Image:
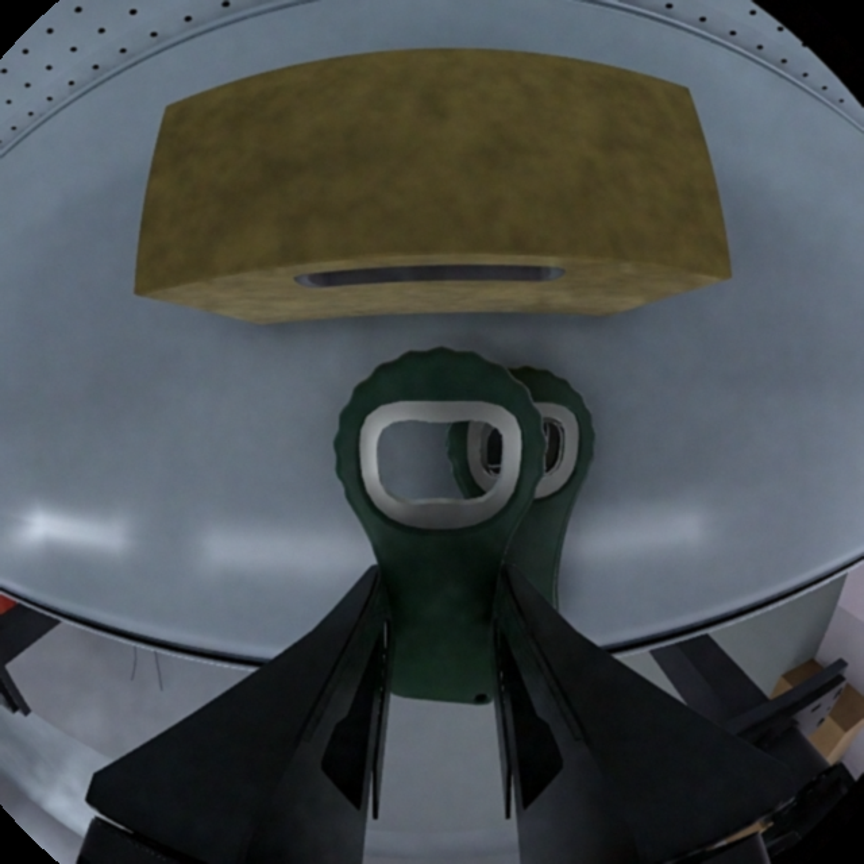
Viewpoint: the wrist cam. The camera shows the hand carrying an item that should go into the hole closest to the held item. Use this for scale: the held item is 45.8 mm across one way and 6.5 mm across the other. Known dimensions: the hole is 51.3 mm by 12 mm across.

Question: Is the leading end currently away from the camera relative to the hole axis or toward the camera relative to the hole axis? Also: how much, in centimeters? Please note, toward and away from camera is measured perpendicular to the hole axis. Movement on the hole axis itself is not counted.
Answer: 0.3 cm toward

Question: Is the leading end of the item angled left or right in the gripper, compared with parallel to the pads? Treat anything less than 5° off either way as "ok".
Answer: ok

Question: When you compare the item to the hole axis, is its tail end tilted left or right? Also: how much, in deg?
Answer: 0°

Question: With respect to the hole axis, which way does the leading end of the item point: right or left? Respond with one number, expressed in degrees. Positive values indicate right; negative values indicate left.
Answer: 0

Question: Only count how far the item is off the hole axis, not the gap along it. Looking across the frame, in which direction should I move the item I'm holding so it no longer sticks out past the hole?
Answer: To the left.

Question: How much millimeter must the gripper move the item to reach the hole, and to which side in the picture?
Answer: 2 mm to the left

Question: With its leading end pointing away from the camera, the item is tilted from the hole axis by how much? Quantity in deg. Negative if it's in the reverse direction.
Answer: -8
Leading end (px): (439, 346)
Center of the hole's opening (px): (429, 273)
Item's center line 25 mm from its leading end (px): (442, 465)
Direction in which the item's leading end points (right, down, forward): [-0.03, -0.96, -0.28]

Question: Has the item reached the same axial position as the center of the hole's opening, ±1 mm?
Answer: No
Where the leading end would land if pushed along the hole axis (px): (437, 269)
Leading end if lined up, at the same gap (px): (430, 347)
